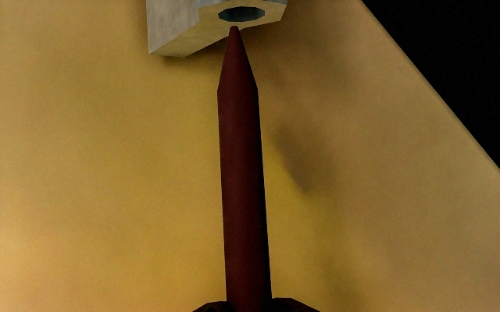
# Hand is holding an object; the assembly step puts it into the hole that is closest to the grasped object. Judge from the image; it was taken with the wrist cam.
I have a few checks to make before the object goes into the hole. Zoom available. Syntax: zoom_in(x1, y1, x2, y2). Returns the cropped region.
zoom_in(110, 0, 320, 210)
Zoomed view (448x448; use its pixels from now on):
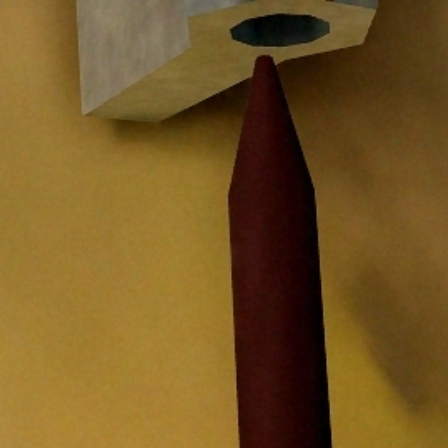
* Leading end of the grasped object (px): (264, 59)
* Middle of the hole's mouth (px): (280, 31)
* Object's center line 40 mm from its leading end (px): (283, 402)
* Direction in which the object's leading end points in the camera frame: [-0.06, -0.97, 0.25]
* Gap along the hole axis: 4.7 mm
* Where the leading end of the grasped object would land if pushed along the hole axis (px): (261, 19)
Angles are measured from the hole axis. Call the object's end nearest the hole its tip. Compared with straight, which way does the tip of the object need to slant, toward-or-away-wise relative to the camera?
Toward the camera
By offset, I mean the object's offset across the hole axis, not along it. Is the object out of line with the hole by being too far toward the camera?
Yes
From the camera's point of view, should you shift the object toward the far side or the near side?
The far side
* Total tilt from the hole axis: 12°
